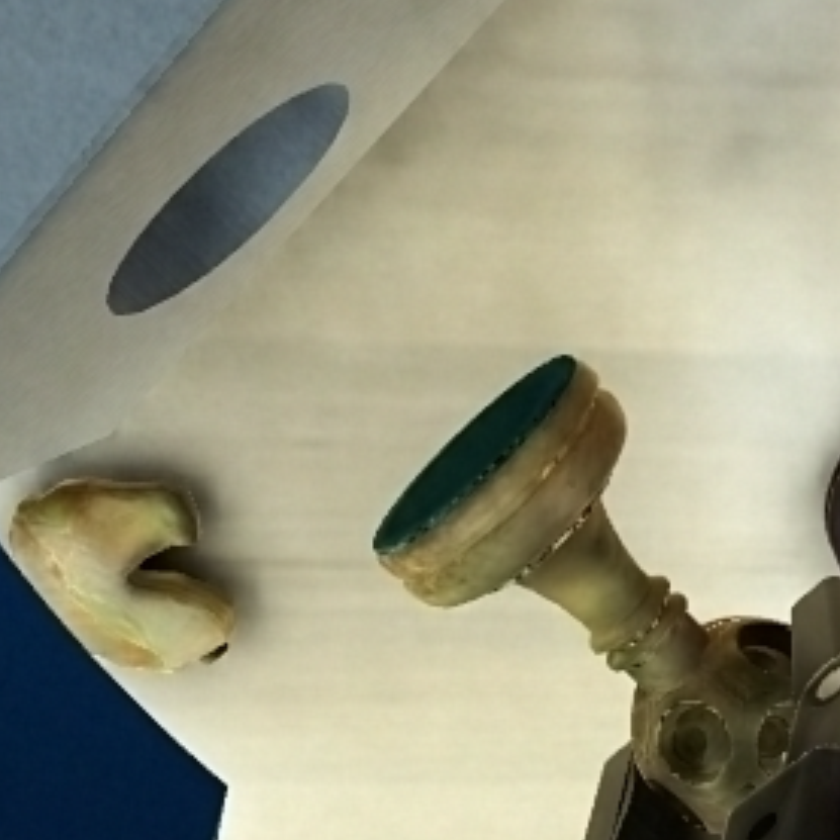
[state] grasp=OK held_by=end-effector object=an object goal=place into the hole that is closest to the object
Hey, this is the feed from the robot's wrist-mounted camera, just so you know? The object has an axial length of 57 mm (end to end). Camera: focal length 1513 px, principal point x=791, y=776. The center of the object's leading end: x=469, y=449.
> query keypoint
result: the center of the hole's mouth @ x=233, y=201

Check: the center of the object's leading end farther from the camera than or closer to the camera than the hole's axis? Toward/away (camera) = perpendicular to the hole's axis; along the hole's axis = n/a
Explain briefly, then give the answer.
Leading end at x=469, y=449, hole at x=233, y=201
Gap along the axis ≈ 34.0 mm
Pushed straight in, it lands at x=228, y=196
Its miss has a component of 7.3 px closer to the camera
Scale that way ≈ 2.49 px/mm
Offset = 7.3 / 2.49 = 2.9 mm
Answer: closer
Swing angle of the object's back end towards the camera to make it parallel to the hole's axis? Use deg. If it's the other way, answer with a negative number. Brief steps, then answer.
If it were straight, the object would be seen about 88° from end-on
It's seen about 99° from end-on
Its back end leans 99 - 88 = 11° farther from the camera, so its leading end points closer to the camera
Answer: 11
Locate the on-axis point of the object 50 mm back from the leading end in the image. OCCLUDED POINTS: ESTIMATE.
x=763, y=754
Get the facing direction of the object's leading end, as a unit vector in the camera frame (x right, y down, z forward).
[-0.63, -0.65, -0.43]
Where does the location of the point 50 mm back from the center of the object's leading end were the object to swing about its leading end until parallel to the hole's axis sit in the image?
x=779, y=775
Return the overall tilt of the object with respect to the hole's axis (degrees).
11°
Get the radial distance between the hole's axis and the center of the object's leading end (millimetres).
2.9 mm
